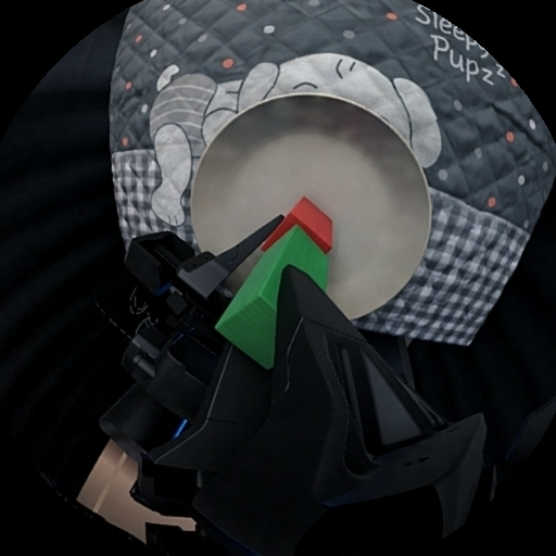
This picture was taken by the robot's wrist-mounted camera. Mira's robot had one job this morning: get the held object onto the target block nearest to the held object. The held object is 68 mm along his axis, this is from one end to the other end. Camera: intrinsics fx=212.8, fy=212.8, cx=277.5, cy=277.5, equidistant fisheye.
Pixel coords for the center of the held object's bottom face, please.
[296, 254]
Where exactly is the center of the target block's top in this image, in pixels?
[294, 248]
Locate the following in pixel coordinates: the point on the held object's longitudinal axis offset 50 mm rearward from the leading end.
[276, 307]
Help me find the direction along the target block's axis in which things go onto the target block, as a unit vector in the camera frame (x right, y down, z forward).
[0.24, -0.52, 0.82]
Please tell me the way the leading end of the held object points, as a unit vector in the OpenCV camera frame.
[0.24, -0.52, 0.82]
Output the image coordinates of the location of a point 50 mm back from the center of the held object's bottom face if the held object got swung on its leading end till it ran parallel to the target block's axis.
[275, 307]
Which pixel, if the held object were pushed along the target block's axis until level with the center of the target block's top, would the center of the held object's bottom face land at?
[296, 254]
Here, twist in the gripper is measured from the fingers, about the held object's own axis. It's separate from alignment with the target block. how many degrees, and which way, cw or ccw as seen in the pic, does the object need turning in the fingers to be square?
6.4° ccw
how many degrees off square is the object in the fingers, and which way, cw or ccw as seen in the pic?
6.4° cw
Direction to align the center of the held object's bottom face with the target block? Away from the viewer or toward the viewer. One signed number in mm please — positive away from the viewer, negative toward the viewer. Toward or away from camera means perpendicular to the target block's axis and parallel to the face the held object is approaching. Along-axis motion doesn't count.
-3.1
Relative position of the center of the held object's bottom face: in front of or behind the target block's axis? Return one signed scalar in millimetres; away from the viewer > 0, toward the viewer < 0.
3.1
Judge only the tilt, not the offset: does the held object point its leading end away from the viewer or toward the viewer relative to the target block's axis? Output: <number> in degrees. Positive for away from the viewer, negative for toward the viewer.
0.3
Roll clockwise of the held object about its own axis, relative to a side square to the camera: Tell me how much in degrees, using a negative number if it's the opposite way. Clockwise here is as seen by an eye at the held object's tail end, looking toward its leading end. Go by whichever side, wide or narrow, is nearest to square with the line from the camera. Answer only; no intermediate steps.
27.8
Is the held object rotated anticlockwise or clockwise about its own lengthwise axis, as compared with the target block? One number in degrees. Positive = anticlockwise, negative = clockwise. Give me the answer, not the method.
-7.1
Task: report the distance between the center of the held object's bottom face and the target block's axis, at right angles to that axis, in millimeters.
3.9 mm
